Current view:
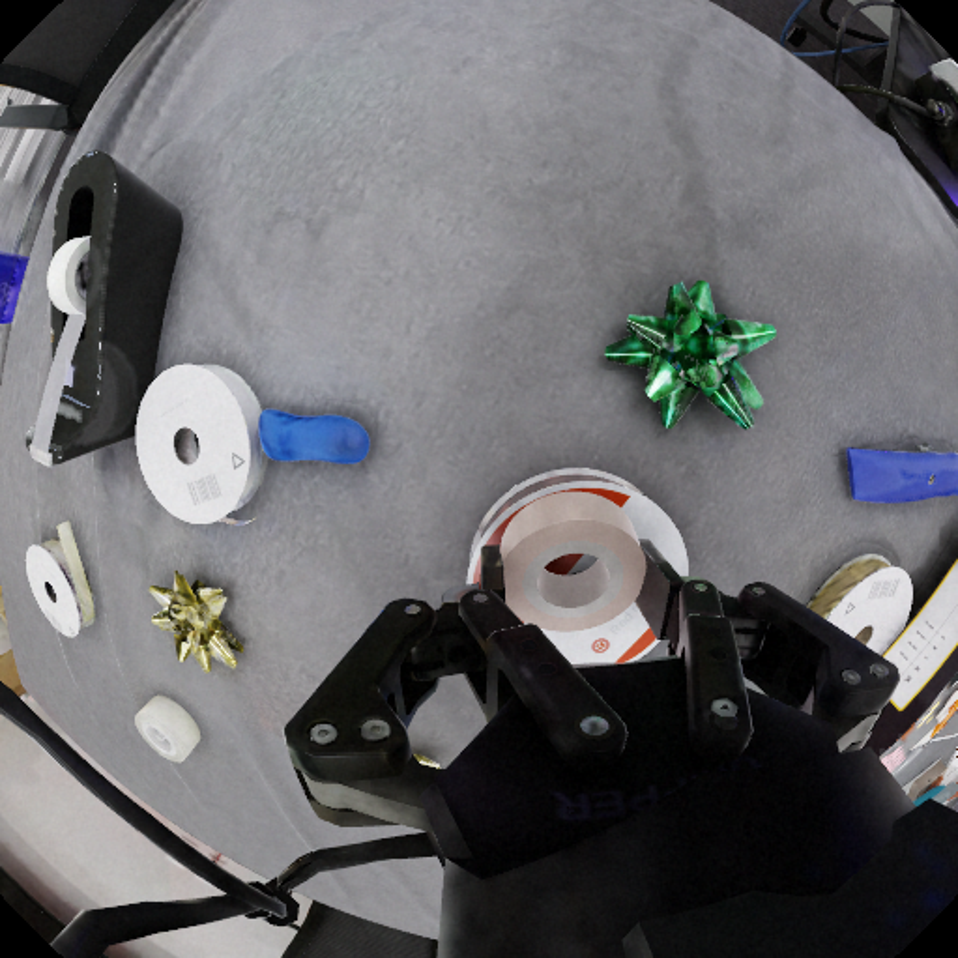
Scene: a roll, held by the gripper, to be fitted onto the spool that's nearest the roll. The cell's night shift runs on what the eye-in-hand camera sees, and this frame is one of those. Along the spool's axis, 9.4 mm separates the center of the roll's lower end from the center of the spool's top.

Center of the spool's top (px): (581, 592)
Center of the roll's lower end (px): (568, 549)
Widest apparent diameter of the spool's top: 225 px
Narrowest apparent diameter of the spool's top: 195 px
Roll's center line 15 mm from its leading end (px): (572, 574)
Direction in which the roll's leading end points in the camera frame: [0.07, -0.47, 0.88]
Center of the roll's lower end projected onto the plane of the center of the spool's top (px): (565, 541)
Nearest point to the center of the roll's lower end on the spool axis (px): (584, 603)

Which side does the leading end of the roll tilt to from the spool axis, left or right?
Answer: Right

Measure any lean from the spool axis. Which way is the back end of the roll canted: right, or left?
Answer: It's canted left.

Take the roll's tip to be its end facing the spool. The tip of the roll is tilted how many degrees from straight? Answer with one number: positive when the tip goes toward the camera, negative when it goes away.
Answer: +13.6°

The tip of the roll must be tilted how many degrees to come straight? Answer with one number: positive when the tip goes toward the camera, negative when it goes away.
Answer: -13.6°

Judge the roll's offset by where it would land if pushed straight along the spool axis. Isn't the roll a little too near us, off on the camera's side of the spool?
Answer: Yes

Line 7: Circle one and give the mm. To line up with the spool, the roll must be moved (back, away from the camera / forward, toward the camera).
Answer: Back, away from the camera, 25.5 mm
